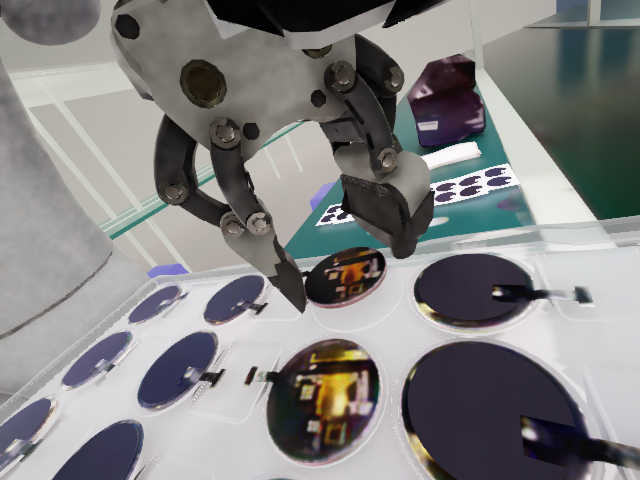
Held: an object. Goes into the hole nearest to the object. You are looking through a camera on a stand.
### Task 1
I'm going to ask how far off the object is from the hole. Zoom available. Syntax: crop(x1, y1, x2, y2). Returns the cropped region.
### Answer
crop(240, 180, 440, 380)
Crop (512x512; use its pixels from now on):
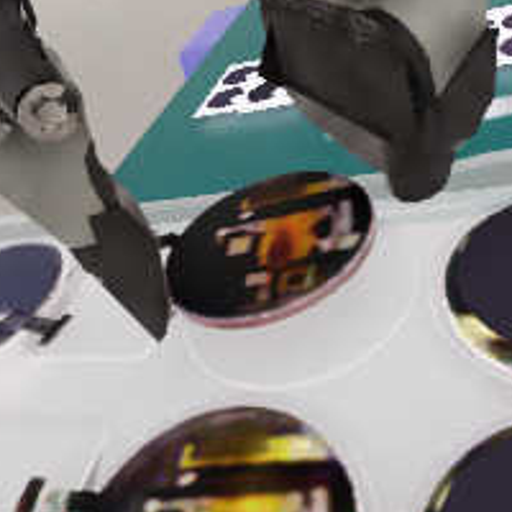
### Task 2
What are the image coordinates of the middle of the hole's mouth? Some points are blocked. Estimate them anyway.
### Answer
(293, 286)
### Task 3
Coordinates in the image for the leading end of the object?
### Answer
(269, 248)
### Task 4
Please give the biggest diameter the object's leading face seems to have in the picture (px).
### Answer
224 px
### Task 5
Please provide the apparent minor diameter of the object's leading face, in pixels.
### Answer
129 px
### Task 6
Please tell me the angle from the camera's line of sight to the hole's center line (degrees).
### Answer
51°
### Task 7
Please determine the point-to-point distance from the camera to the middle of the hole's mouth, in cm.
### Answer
14.5 cm
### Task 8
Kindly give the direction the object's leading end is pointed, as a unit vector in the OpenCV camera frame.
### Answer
[0.40, 0.81, 0.43]
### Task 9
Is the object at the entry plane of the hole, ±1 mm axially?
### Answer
No
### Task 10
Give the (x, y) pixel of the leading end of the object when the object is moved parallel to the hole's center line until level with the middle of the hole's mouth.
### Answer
(280, 271)
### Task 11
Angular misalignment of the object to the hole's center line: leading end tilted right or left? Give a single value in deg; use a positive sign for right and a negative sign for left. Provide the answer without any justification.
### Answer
1
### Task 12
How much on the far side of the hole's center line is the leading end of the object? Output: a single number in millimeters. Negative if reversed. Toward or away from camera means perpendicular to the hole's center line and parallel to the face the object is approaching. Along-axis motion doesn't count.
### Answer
6.1
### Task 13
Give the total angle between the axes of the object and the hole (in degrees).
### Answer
1°
